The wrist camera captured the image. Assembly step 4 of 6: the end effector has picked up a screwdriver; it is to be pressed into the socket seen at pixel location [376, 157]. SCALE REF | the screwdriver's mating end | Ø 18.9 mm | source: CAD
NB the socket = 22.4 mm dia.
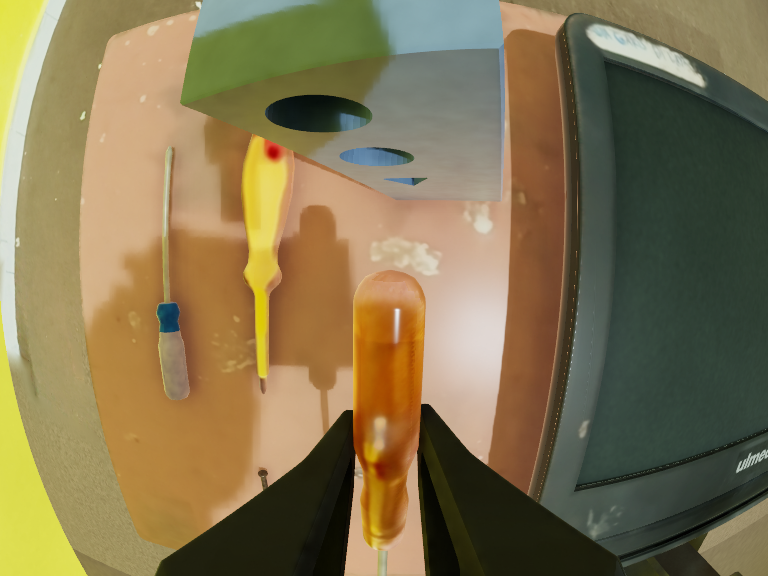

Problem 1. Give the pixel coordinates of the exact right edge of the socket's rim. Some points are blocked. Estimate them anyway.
[414, 159]
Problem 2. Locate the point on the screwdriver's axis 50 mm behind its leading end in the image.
[386, 437]
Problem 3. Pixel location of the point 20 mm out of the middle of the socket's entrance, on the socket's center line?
[374, 223]
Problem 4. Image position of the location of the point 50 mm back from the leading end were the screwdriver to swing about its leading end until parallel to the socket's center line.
[384, 445]
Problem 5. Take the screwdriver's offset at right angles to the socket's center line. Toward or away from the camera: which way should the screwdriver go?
Away from the camera
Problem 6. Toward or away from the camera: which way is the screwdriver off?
Toward the camera
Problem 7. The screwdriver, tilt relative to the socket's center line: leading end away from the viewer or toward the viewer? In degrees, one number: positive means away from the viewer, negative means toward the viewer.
-4.8
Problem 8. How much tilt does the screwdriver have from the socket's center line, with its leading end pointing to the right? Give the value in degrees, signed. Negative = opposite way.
-0.7
